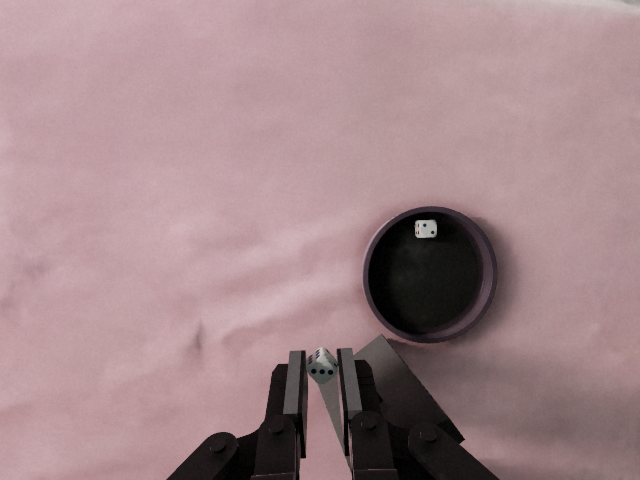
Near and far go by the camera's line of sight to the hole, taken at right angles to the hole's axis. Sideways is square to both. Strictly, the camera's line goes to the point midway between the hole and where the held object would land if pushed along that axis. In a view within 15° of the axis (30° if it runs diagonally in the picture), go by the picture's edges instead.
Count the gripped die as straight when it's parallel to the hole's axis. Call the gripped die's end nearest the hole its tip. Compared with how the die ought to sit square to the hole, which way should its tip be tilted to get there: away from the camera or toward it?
Away from the camera
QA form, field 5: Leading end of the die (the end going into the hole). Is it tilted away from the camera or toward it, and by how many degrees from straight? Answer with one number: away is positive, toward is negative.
-11.3°
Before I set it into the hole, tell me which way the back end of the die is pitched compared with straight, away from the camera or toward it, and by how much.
Away from the camera by 11.3°
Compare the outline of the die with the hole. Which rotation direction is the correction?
Counterclockwise
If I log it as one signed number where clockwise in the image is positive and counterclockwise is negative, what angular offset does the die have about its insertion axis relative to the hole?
7.4°
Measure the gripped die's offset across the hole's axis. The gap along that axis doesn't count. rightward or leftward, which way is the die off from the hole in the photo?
leftward
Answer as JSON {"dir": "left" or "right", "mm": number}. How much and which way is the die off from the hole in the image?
{"dir": "left", "mm": 5}
